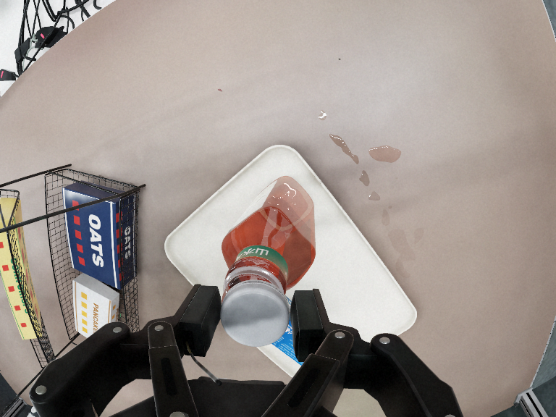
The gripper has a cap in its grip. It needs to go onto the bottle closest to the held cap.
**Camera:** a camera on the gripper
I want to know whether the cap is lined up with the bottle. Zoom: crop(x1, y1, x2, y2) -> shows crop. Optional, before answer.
crop(180, 230, 320, 370)
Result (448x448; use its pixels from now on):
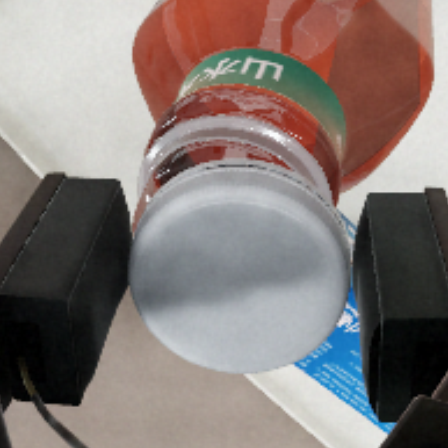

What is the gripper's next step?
Tilt the cap's tail end 3° left and 11° away from the camera, pivoting on its leading end. Shift the cap 5 mm left and 3 mm away from the camera. Then guide it straight on.

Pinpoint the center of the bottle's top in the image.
(220, 242)

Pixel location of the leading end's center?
(242, 257)

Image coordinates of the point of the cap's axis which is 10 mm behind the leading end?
(237, 283)

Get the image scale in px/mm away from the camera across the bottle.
4.0

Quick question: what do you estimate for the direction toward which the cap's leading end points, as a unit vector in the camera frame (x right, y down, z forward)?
[0.00, -0.12, 0.99]

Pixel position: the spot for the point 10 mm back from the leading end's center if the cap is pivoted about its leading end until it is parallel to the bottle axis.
(232, 290)

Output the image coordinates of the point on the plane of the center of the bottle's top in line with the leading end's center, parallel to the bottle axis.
(248, 237)
